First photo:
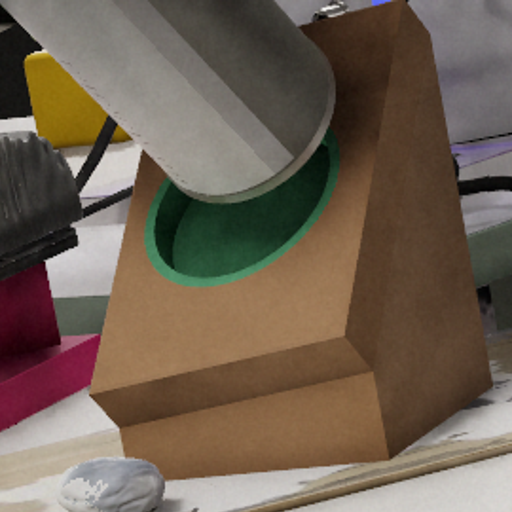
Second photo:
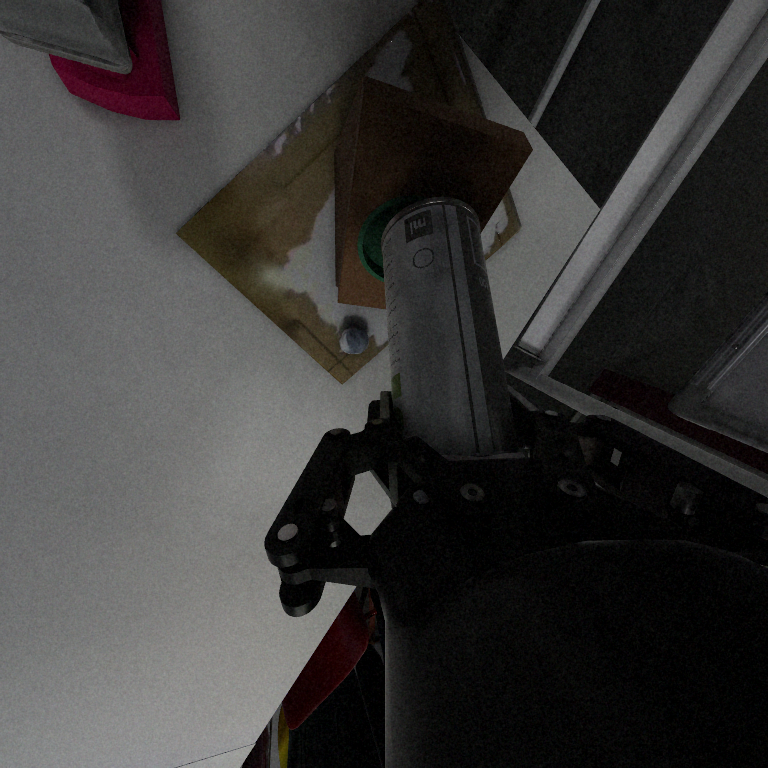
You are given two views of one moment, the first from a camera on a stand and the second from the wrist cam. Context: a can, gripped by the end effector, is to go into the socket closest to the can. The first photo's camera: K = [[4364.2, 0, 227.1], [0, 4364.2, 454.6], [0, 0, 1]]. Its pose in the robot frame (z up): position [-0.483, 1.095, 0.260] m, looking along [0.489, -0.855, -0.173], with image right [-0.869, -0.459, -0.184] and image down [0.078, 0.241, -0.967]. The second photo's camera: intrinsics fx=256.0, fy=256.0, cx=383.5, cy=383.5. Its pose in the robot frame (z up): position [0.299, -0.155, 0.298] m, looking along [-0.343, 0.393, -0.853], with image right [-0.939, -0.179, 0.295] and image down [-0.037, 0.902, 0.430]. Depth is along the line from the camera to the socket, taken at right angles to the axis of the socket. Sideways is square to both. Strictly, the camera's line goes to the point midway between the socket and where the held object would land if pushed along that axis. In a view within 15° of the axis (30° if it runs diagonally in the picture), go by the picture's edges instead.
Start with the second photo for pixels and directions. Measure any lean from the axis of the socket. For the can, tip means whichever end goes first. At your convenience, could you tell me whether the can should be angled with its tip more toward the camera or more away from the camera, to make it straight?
Away
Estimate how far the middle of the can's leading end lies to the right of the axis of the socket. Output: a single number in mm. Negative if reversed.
+16.5
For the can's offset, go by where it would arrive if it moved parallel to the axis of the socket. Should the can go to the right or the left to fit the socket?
It should go to the left.
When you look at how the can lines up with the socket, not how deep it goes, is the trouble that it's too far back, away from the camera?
No
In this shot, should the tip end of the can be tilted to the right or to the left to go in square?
It should be tilted to the left.
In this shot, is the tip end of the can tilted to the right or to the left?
It's tilted to the right.
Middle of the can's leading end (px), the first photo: (246, 116)
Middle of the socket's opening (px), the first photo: (241, 196)
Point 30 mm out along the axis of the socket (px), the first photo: (196, 141)
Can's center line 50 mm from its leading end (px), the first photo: (175, 40)
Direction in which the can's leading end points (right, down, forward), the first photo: [0.47, 0.43, 0.77]
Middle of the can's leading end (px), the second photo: (428, 242)
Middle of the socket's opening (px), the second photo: (406, 248)
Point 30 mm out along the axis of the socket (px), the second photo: (409, 276)
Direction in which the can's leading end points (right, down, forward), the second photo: [-0.06, -0.97, 0.24]
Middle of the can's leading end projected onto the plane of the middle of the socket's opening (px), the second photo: (426, 226)
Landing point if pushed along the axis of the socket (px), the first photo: (271, 147)
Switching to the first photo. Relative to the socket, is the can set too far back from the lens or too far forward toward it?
Too far back from the lens, 10.5 mm.
